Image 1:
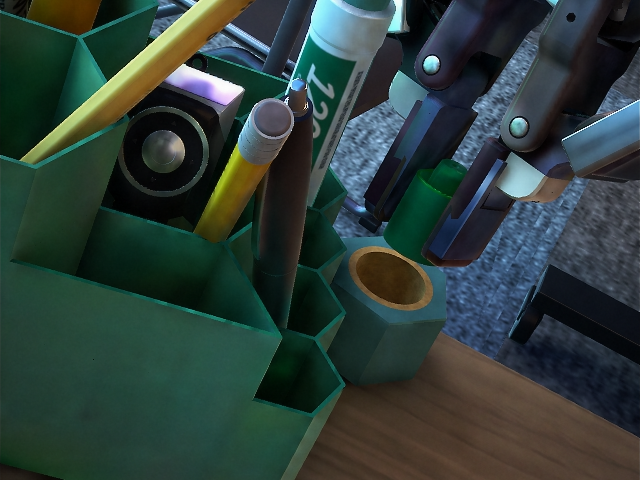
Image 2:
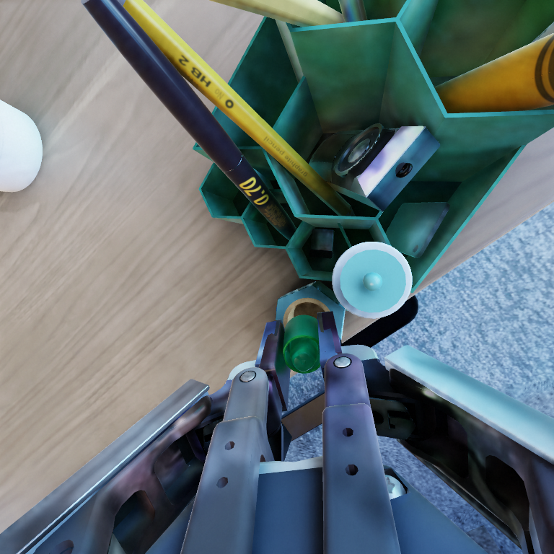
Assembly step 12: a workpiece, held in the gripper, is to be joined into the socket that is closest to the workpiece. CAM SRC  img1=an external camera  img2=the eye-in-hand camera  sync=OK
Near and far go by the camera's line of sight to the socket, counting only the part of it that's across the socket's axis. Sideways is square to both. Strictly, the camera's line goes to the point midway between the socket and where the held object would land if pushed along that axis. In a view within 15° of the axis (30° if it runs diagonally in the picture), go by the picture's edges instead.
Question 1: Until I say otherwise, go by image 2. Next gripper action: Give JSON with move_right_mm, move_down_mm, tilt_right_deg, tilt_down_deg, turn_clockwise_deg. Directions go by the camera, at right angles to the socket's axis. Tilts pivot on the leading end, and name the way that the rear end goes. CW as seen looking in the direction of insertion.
{"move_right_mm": 0.0, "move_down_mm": -2.6, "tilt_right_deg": -9, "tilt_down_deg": -10, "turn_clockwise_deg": 0}
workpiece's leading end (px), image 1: (413, 247)
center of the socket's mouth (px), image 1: (391, 277)
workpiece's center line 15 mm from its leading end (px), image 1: (436, 202)
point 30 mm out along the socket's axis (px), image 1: (432, 198)
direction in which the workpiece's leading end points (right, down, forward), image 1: [-0.40, 0.83, 0.39]
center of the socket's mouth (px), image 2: (307, 323)
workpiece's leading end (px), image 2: (304, 333)
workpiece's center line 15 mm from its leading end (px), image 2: (303, 348)
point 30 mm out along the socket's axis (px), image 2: (297, 338)
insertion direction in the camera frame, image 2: [0.25, -0.07, 0.97]
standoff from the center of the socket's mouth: 11 mm
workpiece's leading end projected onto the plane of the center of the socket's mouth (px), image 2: (307, 328)
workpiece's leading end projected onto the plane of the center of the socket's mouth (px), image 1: (398, 276)
